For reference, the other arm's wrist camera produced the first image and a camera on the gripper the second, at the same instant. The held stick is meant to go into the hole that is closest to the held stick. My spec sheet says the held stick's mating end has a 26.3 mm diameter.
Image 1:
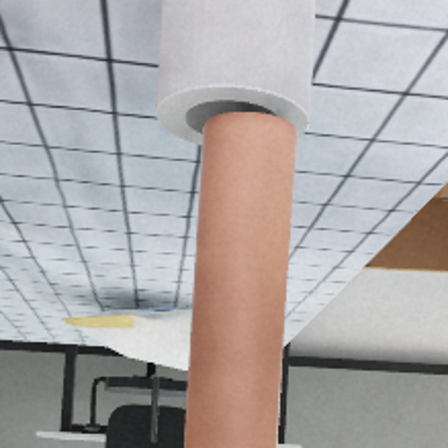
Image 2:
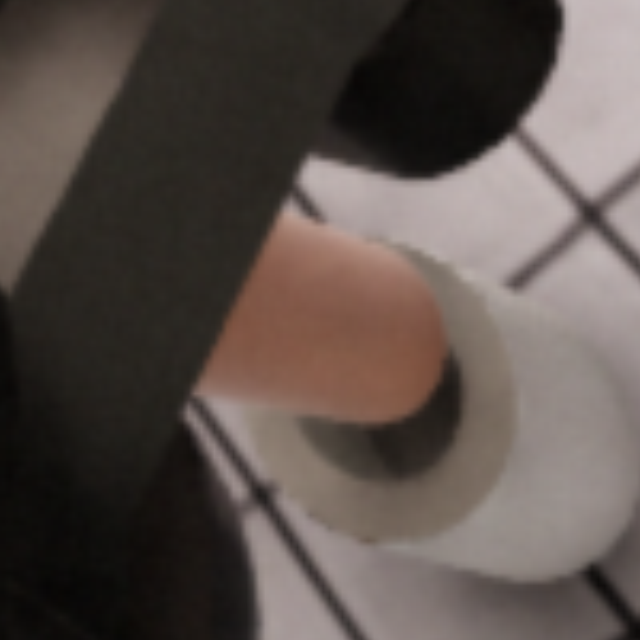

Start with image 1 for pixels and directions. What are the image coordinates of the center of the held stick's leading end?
(250, 125)
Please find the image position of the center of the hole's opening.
(232, 121)
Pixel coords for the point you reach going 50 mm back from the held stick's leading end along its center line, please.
(240, 305)
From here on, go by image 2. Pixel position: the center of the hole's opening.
(371, 384)
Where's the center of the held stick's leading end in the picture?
(361, 330)
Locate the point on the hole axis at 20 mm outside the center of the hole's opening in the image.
(314, 362)
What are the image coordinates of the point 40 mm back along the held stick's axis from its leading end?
(260, 302)
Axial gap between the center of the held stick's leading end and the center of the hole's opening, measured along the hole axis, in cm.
0.3 cm
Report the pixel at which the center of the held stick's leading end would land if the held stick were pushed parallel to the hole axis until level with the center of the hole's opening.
(369, 333)
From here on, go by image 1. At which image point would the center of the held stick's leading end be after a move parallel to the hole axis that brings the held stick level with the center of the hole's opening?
(251, 115)
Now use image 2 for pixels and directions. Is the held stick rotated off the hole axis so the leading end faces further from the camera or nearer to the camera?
further
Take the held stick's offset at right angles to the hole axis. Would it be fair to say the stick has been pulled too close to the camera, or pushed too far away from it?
pushed
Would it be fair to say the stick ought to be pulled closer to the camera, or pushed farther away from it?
pulled
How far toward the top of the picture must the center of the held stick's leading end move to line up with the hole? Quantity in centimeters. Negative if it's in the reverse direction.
-0.7
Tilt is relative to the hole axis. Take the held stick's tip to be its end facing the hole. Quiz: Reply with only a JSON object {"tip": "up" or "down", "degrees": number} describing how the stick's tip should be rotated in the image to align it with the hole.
{"tip": "down", "degrees": 2}
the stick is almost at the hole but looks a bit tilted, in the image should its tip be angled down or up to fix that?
its tip should be angled down.
